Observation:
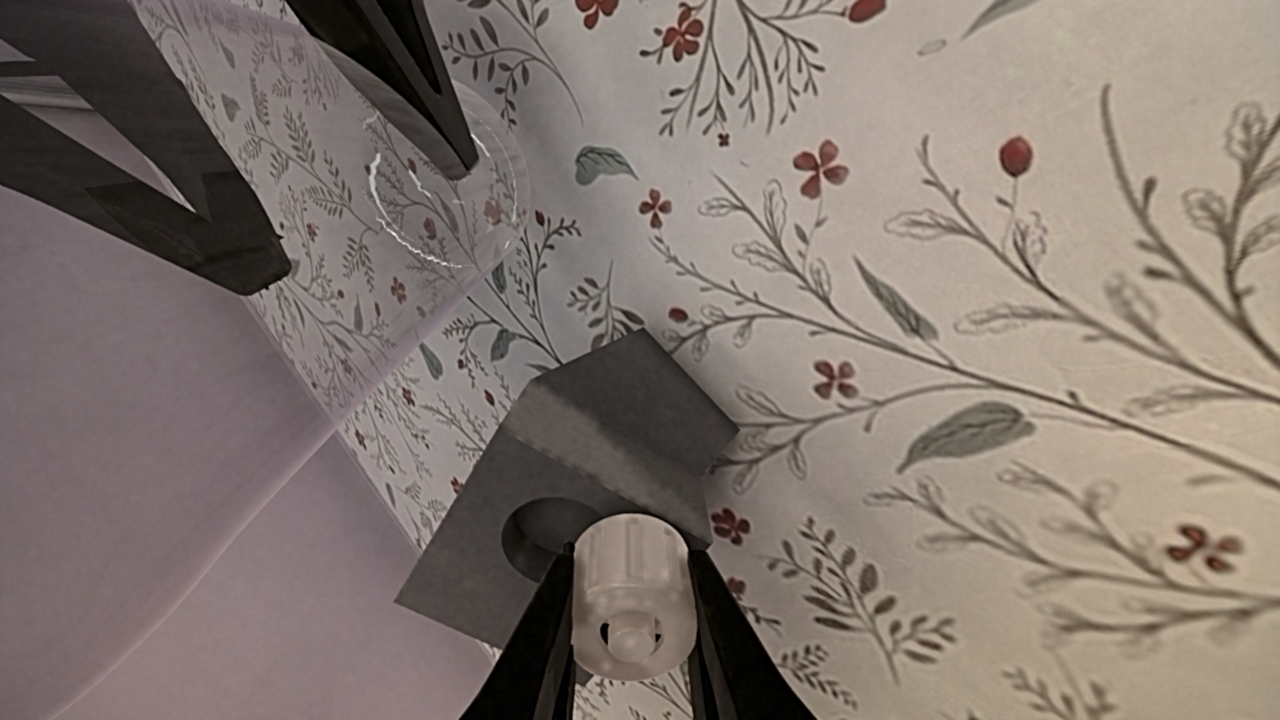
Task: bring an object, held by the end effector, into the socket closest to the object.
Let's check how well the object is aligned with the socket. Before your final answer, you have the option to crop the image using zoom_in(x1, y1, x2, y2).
zoom_in(480, 260, 940, 720)
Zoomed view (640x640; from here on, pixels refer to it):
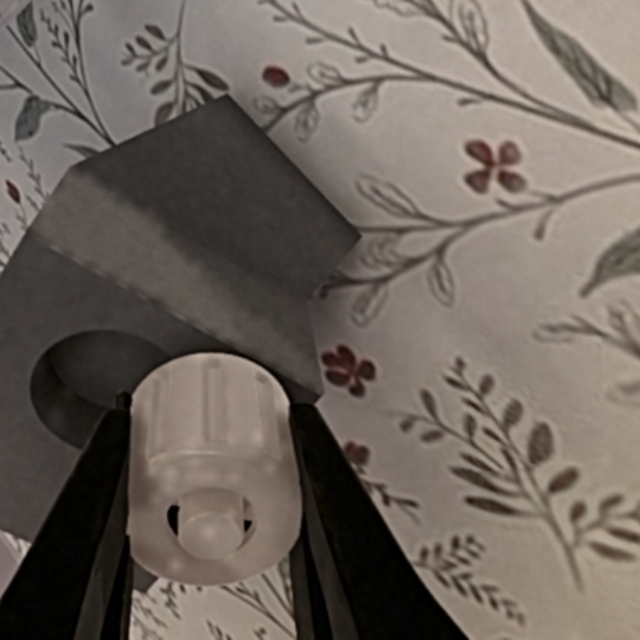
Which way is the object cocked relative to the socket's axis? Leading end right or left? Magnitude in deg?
left, 3°
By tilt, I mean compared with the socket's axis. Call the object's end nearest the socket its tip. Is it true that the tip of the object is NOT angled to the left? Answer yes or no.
no
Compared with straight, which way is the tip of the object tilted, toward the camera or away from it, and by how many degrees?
Away from the camera, 2°
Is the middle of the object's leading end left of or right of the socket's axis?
right
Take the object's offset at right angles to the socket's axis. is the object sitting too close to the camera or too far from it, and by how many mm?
too close to the camera, 3.4 mm
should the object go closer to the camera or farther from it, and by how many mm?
farther from the camera, 3.4 mm
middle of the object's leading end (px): [208, 421]
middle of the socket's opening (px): [108, 395]
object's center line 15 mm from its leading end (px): [210, 498]
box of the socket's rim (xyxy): [29, 329, 188, 455]
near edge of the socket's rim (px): [116, 330]
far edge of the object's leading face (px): [197, 483]
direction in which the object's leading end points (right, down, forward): [-0.04, -0.32, 0.95]
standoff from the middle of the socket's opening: 6.1 mm
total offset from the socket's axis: 18.5 mm
